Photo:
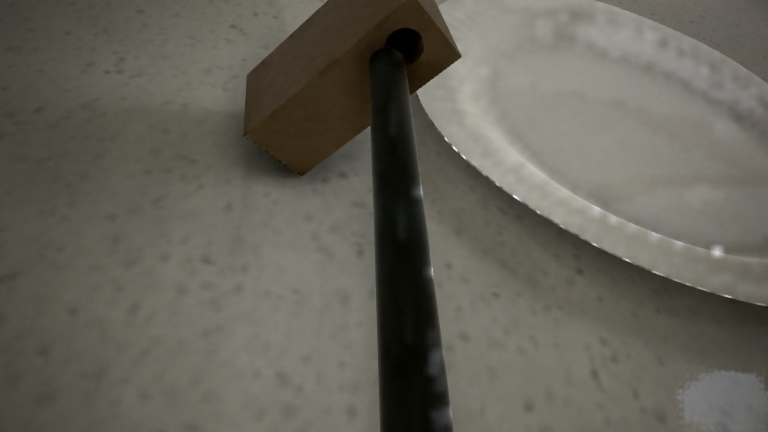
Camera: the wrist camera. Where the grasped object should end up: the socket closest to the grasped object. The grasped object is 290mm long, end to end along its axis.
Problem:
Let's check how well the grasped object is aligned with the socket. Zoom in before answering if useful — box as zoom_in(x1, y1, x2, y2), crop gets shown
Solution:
zoom_in(330, 20, 470, 160)
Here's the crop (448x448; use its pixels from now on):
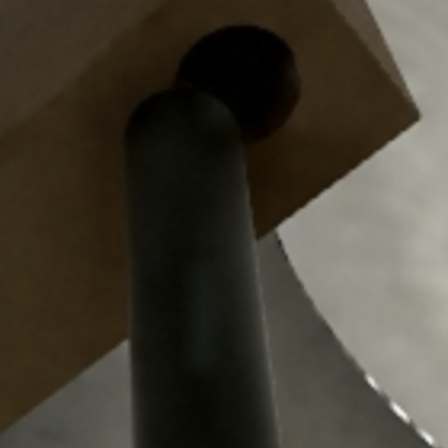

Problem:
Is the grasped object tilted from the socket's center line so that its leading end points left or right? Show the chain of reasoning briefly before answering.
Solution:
Leading end at (182, 141)
30 mm back along its center line: (196, 356)
If it were straight, that would be at (247, 368)
The difference has a component of 44.0 px left
At about 14.16 px/mm, that's 44.0 / 14.16 = 3.1 mm
Its back end leans asin(3.1 / 30) = 6° that way, so its leading end points right
=> Right

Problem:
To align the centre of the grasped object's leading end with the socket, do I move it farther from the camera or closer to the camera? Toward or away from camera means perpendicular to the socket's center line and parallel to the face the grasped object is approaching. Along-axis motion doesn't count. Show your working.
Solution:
Leading end at (182, 141), socket at (238, 87)
Gap along the axis ≈ 2.9 mm
Pushed straight in, it lands at (177, 122)
Its miss has a component of 12.7 px farther from the camera
Scale that way ≈ 10.54 px/mm
Offset = 12.7 / 10.54 = 1.2 mm
=> Closer

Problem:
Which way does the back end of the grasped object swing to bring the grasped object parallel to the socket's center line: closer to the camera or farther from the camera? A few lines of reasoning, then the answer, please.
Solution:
If it were straight, the grasped object would be seen about 33° from end-on
It's seen about 29° from end-on
Its back end leans 33 - 29 = 4° closer to the camera, so its leading end points farther from the camera
=> Farther

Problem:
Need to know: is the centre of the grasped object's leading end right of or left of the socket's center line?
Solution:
Left

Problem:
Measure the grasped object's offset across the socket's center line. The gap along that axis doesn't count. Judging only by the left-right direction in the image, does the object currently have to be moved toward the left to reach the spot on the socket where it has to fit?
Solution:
No
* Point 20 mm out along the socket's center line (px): (285, 224)
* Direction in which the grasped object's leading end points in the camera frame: [-0.03, -0.72, 0.69]
